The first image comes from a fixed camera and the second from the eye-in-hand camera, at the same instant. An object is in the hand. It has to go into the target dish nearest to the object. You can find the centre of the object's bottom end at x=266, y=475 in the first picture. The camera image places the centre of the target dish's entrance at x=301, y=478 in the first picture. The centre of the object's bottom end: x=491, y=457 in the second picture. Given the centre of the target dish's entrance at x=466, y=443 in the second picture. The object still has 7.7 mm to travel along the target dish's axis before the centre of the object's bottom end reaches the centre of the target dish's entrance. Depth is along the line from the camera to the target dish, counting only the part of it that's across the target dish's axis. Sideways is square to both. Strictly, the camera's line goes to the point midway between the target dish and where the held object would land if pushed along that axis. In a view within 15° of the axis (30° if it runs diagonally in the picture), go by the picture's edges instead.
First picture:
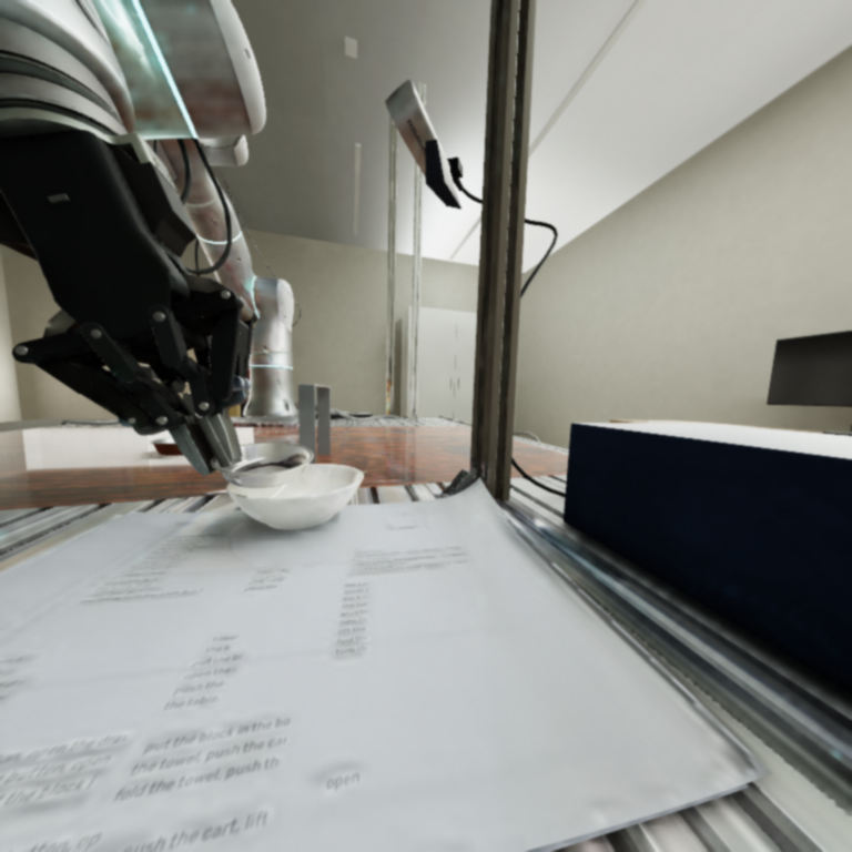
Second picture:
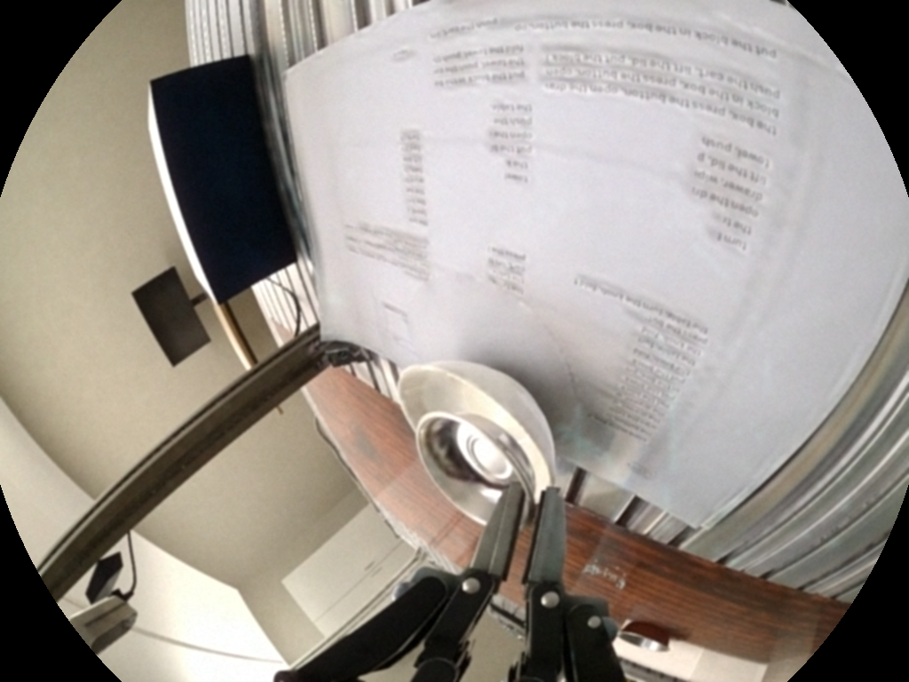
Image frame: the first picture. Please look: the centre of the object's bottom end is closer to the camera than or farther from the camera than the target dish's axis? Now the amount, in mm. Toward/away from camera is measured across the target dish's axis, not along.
Closer, 10.8 mm

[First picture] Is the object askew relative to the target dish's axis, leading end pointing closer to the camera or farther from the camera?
Farther
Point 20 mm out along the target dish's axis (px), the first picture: x=300, y=454
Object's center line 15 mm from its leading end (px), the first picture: x=266, y=456
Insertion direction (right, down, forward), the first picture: [-0.03, 0.99, 0.10]
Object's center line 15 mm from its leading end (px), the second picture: x=468, y=477
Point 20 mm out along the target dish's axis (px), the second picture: x=441, y=470
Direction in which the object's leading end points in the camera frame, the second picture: [0.68, -0.37, 0.64]
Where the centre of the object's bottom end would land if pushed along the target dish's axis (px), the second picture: x=501, y=445
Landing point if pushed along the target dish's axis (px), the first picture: x=266, y=485

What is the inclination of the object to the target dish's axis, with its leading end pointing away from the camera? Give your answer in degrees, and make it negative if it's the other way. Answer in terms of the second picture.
+7.4

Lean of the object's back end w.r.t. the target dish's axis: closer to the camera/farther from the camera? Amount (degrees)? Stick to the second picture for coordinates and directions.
Closer, 7.4°
